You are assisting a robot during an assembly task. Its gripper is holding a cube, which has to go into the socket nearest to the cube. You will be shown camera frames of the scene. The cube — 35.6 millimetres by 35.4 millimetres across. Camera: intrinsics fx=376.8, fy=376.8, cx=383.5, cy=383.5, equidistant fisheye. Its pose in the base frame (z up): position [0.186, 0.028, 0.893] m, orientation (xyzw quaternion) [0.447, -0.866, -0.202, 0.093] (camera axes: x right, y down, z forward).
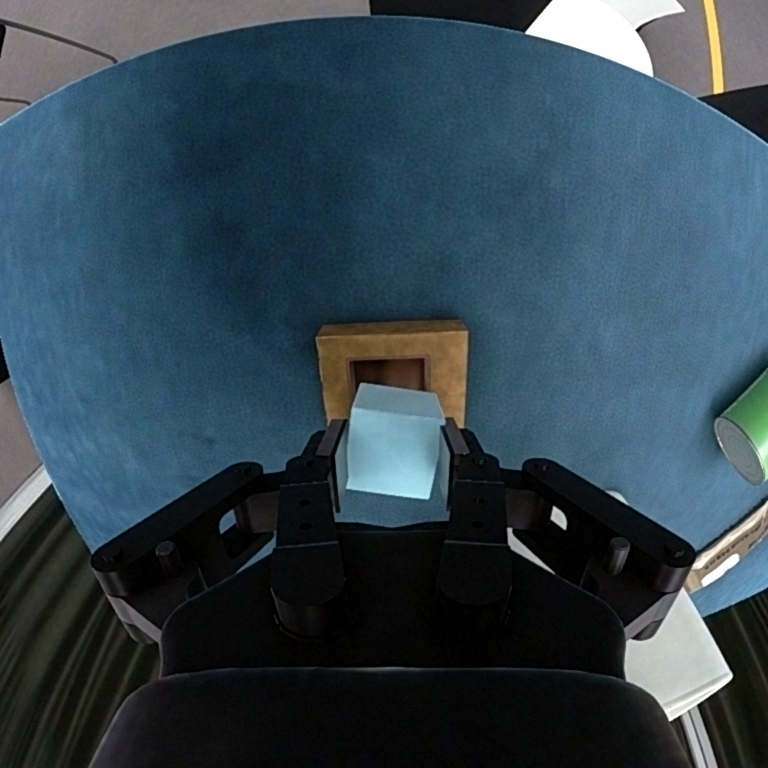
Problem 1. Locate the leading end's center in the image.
(393, 423)
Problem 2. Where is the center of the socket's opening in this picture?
(389, 393)
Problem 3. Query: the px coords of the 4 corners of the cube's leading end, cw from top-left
(360, 382), (436, 393), (423, 460), (352, 450)
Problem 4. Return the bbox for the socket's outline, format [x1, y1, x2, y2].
[348, 357, 427, 426]
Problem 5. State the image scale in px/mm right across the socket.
2.0
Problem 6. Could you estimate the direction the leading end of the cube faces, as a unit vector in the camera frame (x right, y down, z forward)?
[0.03, -0.26, 0.97]
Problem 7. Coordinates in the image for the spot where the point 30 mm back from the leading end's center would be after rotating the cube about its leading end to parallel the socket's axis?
(393, 461)
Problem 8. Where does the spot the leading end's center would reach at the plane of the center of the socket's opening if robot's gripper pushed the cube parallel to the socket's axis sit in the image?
(393, 408)
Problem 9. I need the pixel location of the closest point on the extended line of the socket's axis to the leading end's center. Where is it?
(389, 408)
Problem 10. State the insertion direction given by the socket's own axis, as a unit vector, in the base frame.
[0.00, 0.00, -1.00]
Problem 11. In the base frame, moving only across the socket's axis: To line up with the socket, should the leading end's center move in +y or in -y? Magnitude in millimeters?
-y, 3.2 mm
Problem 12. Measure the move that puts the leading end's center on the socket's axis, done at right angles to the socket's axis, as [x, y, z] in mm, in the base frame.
[7.6, -3.2, 0.0]
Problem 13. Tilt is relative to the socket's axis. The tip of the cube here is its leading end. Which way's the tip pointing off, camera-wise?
Away from the camera.
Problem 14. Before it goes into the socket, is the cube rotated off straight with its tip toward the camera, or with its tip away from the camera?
It's rotated with its tip away from the camera.
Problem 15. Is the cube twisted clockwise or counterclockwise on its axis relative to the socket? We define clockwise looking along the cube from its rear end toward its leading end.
Clockwise
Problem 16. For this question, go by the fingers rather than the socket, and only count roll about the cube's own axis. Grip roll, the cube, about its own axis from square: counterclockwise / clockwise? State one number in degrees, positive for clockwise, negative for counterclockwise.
9
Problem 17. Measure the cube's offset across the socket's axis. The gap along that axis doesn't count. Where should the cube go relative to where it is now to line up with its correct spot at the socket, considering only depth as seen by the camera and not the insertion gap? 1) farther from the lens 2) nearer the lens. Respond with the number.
2
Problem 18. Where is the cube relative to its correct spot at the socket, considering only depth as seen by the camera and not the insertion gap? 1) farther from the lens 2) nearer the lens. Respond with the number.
1
